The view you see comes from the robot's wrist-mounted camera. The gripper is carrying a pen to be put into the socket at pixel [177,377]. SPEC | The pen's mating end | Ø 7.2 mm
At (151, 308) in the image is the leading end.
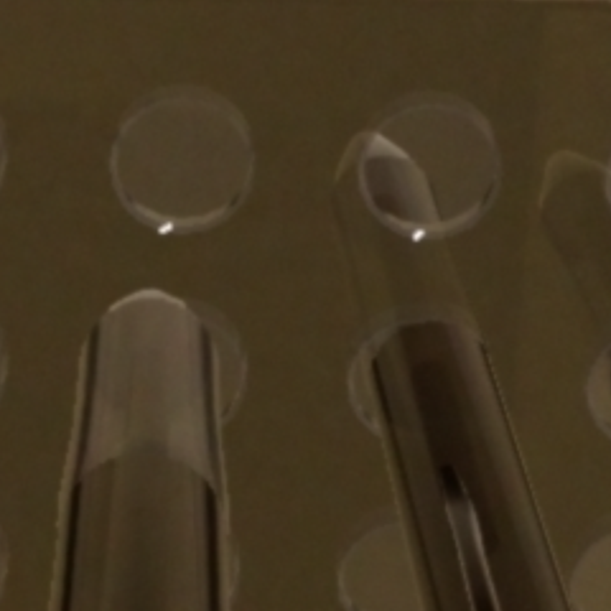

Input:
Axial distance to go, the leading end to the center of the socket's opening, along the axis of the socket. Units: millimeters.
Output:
6 mm

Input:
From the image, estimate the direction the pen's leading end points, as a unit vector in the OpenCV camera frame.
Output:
[-0.03, -0.25, 0.97]

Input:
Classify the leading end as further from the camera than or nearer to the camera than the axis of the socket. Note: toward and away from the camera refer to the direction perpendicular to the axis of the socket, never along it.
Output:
nearer

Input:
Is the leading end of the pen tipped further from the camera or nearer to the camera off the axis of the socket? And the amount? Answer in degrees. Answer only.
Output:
further, 9 deg

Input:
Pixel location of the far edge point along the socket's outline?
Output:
(175, 435)

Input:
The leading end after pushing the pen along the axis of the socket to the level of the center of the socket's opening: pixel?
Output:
(152, 278)

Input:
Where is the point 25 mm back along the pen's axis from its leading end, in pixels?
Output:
(147, 396)

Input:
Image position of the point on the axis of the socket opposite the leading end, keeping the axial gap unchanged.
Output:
(176, 409)
